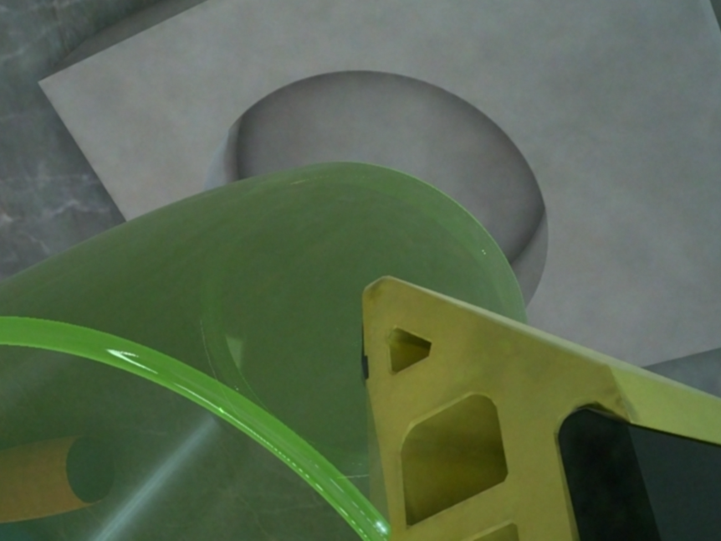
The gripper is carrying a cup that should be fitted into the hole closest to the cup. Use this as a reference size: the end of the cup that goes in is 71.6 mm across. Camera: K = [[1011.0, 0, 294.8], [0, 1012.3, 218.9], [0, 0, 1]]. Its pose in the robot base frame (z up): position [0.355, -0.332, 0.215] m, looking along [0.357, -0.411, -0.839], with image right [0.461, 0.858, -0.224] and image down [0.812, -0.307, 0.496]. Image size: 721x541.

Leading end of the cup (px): (359, 321)
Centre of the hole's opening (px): (368, 234)
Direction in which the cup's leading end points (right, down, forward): [0.36, -0.33, 0.87]
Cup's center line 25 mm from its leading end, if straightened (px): (332, 412)
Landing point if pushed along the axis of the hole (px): (387, 225)
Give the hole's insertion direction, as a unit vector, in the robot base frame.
[0.00, 0.00, -1.00]
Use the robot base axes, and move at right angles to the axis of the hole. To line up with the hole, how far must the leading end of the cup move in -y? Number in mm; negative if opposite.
+5
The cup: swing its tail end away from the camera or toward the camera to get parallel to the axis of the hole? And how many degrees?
Away, 7°
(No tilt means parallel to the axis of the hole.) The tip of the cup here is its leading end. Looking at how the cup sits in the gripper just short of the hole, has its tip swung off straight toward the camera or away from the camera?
Its tip has swung 7° away from the camera.
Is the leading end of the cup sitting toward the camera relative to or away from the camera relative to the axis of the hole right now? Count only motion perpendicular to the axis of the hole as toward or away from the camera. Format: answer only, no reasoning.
Toward
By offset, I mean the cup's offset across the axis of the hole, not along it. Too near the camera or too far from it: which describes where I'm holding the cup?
Too near the camera.
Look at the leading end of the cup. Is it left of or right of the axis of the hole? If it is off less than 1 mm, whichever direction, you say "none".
Right
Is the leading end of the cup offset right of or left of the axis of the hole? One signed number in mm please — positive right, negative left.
+3
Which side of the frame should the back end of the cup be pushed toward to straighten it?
Right
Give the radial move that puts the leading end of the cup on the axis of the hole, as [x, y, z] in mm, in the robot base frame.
[0.5, -4.6, 0.0]
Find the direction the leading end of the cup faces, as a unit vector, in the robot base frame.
[0.21, 0.05, -0.98]
